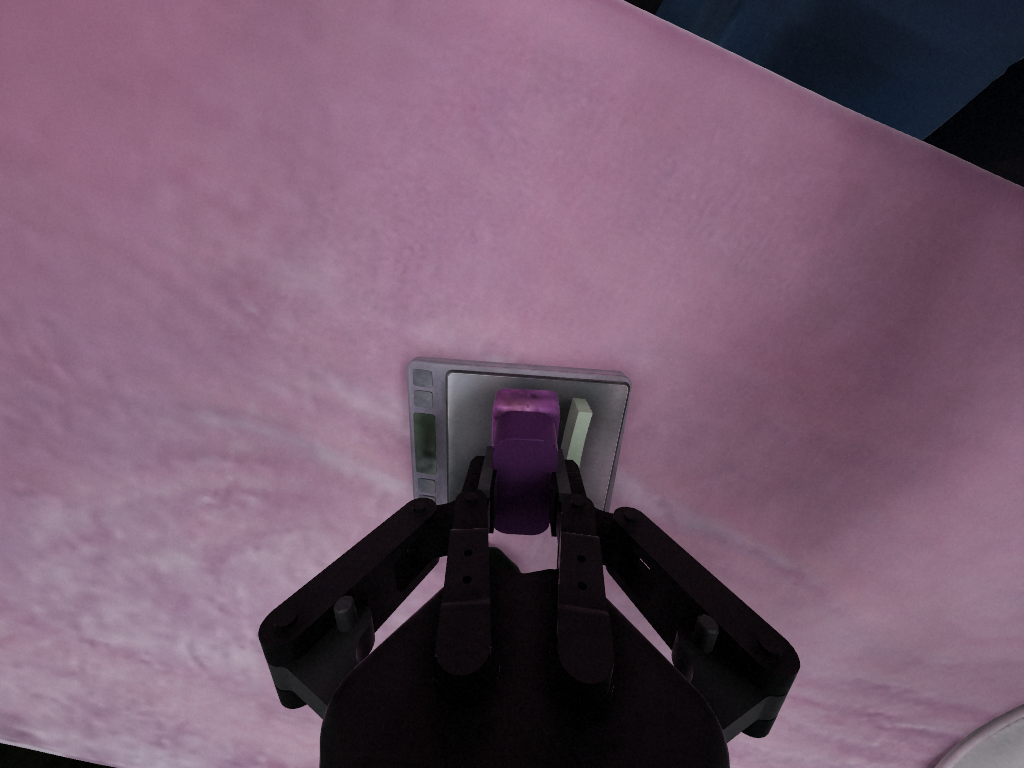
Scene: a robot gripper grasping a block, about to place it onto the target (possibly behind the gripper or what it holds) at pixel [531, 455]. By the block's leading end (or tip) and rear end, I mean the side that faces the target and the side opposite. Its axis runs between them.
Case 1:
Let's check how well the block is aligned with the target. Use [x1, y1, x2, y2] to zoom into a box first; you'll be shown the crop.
[290, 210, 690, 610]
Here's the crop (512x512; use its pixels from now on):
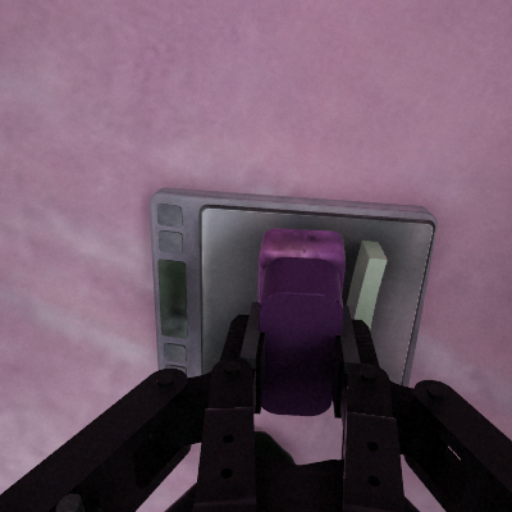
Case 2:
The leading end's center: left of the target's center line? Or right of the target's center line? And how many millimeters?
Left, 4 mm
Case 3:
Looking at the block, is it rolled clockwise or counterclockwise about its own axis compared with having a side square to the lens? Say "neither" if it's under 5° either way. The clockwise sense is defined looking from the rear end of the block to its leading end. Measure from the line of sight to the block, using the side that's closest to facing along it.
neither
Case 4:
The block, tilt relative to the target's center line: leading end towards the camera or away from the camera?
Towards
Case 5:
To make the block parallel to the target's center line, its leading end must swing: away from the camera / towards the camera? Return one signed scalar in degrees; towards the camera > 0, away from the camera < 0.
-9
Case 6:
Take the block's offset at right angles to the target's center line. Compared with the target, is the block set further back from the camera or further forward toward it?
Further forward
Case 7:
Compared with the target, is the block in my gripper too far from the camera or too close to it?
It's too close to the camera.
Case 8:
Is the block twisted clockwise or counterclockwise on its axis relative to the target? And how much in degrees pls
Counterclockwise, 1°
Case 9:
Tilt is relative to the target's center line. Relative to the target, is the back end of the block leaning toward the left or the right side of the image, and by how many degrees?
Toward the left side, 2 degrees
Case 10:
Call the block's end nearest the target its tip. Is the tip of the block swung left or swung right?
It's swung right.
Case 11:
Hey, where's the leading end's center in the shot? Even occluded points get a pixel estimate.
[299, 290]
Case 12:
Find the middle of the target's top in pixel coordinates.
[309, 313]
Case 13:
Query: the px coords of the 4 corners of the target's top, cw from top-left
[198, 205], [438, 219], [403, 405], [199, 394]
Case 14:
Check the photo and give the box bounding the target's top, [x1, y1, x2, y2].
[198, 205, 438, 405]
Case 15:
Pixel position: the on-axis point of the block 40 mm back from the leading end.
[299, 360]
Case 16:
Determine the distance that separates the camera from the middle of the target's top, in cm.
21.0 cm
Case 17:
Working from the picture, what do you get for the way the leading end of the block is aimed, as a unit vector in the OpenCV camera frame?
[0.03, -0.49, 0.87]
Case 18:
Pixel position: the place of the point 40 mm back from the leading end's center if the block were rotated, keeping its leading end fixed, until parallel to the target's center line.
[302, 346]
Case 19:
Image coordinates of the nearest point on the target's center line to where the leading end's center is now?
[310, 323]
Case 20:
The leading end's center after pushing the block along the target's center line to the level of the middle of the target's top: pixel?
[299, 282]
